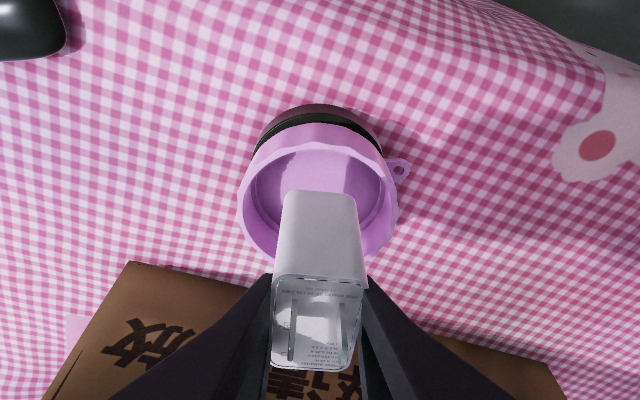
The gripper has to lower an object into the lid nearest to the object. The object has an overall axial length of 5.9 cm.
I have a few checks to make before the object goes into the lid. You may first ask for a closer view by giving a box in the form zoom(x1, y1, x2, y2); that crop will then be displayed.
zoom(170, 40, 530, 400)
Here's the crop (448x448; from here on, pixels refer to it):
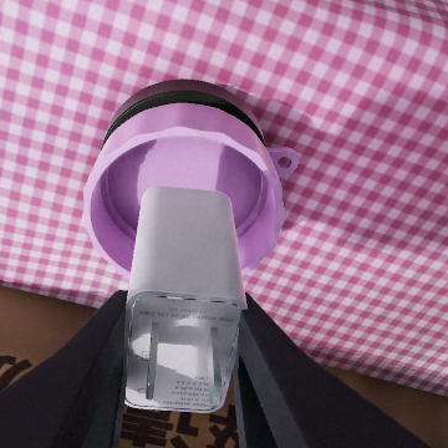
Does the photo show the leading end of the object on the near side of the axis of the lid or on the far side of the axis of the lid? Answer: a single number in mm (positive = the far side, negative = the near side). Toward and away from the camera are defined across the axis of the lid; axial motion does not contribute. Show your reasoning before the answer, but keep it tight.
Leading end at (181, 241), lid at (183, 219)
Gap along the axis ≈ 15.8 mm
Pushed straight in, it lands at (181, 212)
Its miss has a component of 7.1 px to the near side
Scale that way ≈ 2.41 px/mm
Offset = 7.1 / 2.41 = 2.9 mm
Answer: -2.9
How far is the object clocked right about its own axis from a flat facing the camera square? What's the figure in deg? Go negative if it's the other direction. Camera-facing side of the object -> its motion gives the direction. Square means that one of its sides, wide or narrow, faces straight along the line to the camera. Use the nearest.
+6
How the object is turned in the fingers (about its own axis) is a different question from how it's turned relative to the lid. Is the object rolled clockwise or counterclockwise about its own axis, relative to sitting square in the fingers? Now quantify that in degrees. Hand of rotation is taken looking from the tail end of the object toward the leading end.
Clockwise, 6°
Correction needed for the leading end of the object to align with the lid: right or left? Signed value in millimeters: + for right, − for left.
+0.6
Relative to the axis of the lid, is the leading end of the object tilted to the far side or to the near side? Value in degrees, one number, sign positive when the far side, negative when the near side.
+1
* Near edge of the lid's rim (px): (185, 135)
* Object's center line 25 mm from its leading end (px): (180, 299)
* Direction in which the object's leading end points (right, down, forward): [0.00, -0.54, 0.84]
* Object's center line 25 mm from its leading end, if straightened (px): (179, 301)
